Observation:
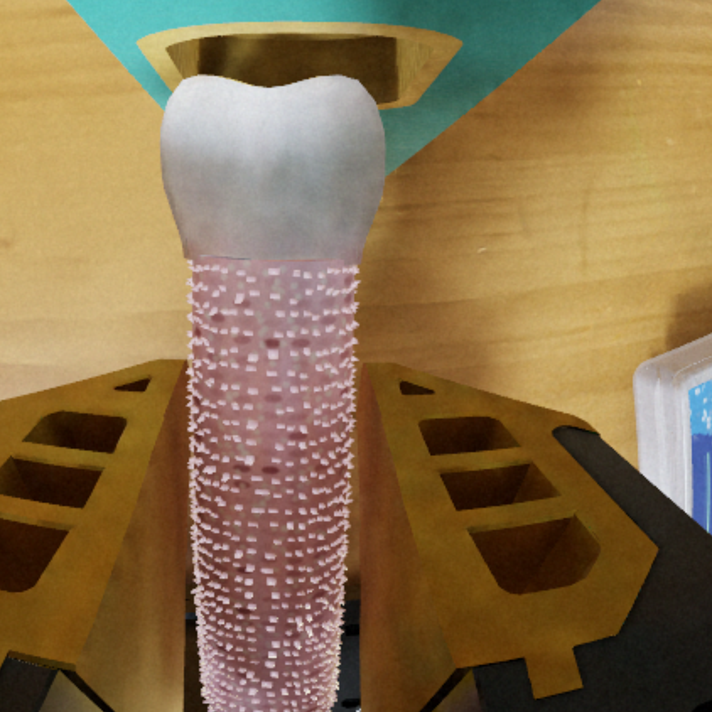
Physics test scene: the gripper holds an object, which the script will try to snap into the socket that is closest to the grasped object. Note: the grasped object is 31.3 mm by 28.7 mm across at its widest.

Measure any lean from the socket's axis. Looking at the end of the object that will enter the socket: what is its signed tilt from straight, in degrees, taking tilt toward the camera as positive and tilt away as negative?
4.8°

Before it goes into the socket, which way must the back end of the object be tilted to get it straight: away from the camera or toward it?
The back end must be tilted 4.8° toward the camera.

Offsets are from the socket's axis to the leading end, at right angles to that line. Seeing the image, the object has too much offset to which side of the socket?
The left

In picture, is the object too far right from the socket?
No

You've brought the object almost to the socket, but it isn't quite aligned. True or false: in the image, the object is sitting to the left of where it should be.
True

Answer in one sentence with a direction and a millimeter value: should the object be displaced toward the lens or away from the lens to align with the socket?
It should be displaced 2.8 mm toward the lens.

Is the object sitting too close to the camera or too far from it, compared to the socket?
Too far

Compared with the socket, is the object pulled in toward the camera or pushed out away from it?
Pushed out
